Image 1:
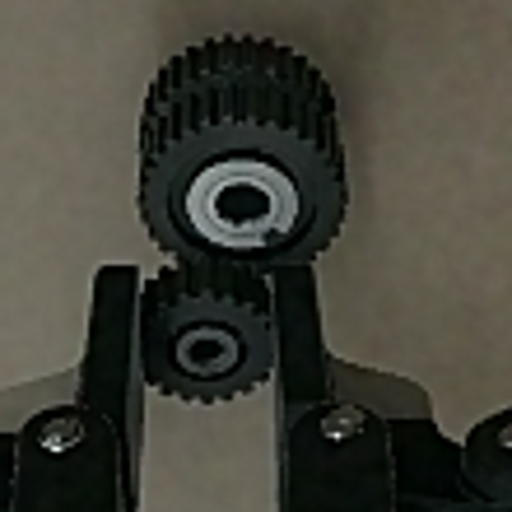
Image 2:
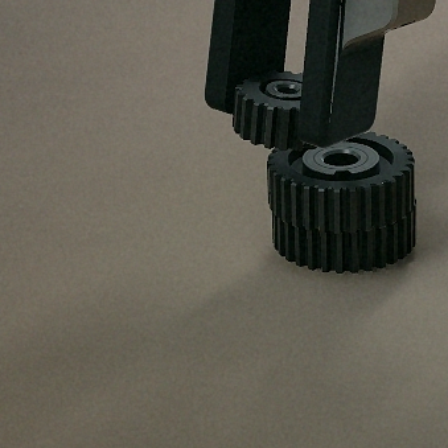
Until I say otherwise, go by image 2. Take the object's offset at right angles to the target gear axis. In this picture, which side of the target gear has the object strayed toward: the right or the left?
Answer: It has strayed toward the left.
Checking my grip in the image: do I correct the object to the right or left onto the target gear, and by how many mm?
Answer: Right, 12.3 mm
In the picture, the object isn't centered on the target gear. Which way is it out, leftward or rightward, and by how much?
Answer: Leftward, 12.3 mm
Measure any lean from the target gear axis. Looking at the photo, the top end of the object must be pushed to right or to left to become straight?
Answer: left
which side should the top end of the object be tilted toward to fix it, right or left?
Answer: left
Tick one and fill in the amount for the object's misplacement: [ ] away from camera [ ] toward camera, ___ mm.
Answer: Toward camera, 7.6 mm
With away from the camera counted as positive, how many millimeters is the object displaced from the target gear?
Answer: -7.6 mm
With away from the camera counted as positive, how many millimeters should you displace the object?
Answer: 7.6 mm
